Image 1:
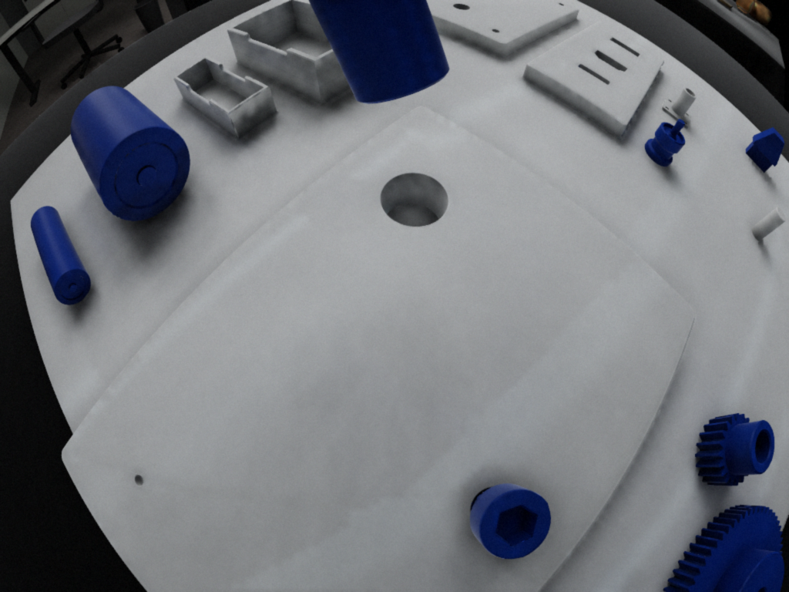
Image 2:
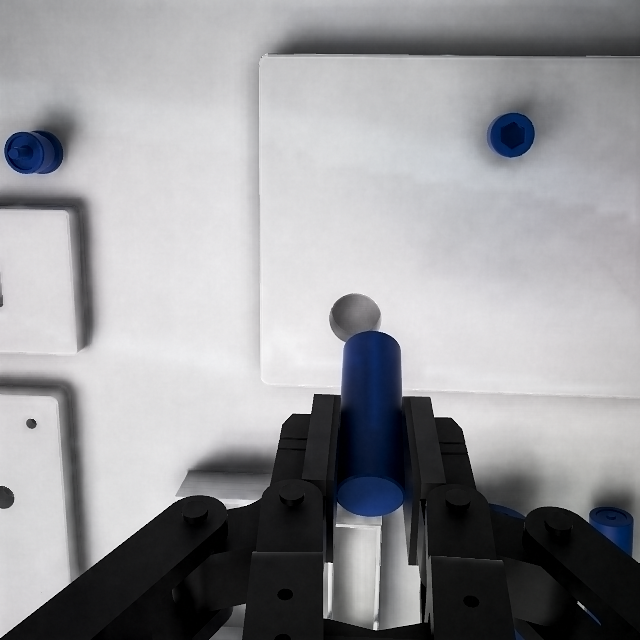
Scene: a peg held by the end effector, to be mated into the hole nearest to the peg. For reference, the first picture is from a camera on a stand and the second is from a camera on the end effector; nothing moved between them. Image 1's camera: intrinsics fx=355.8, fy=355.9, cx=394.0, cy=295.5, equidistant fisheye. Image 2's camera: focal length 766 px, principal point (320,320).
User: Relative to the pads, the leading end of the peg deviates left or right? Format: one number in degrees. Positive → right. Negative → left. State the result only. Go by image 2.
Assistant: 1
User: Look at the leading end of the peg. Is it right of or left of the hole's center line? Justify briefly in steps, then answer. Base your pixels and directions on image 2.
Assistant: Leading end at (371,351), hole at (355,318)
Gap along the axis ≈ 36.9 mm
Pushed straight in, it lands at (372,320)
Its miss has a component of 17.1 px right
Scale that way ≈ 3.09 px/mm
Offset = 17.1 / 3.09 = 5.5 mm
=> right
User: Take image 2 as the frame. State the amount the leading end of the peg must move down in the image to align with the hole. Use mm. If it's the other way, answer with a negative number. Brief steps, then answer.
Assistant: Leading end at (371,351), hole at (355,318)
Gap along the axis ≈ 36.9 mm
Pushed straight in, it lands at (372,320)
Its miss has a component of 1.3 px down in the image
Scale that way ≈ 3.0 px/mm
Offset = 1.3 / 3.0 = 0.4 mm
=> -0.4
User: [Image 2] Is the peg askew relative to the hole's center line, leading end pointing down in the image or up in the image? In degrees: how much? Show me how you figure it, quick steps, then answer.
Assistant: Leading end at (371,351)
30 mm back along its center line: (370,433)
If it were straight, that would be at (371,385)
The difference has a component of 53.3 px down in the image
At about 3.89 px/mm, that's 53.3 / 3.89 = 13.7 mm
Its rear end leans asin(13.7 / 30) = 27° that way, so its leading end points up in the image
=> 27 degrees up
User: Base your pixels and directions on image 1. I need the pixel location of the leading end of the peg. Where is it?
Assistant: (402,83)
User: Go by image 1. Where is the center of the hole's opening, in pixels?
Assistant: (414,198)
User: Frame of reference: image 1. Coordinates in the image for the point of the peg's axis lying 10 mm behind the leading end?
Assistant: (380,29)
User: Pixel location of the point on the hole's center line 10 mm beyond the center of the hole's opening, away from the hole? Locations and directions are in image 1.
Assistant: (416,171)
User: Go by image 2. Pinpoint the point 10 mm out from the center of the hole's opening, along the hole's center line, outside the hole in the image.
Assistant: (354,326)
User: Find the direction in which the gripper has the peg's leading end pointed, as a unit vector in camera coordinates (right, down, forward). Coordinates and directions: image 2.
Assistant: [0.06, -0.65, 0.76]
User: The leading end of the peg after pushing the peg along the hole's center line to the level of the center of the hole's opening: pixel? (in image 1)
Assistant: (398,210)
